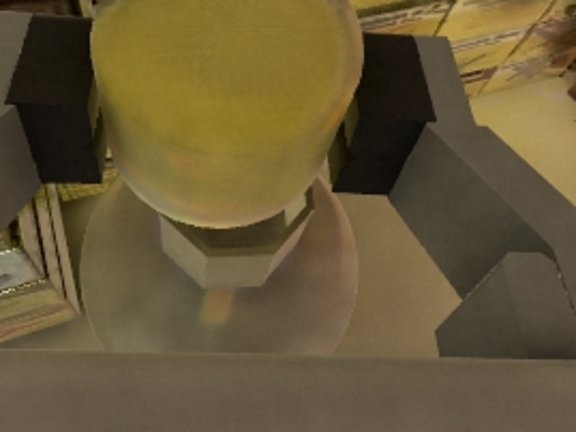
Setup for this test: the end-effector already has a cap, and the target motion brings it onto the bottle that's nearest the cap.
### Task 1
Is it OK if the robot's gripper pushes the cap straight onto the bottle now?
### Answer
Not yet. Move the cap 0.4 cm right and 0.3 cm closer to the camera. Then push it straight on.
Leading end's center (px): [218, 125]
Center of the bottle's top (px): [235, 181]
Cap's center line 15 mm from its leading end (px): [224, 72]
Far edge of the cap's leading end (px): [232, 39]
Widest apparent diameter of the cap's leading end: 218 px
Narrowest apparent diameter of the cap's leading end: 191 px
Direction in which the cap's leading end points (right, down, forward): [-0.08, 0.53, 0.84]
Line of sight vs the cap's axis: 28.7 degrees
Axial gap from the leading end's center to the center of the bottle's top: 1.5 cm
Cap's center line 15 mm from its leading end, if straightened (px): [224, 73]
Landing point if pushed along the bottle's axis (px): [214, 164]
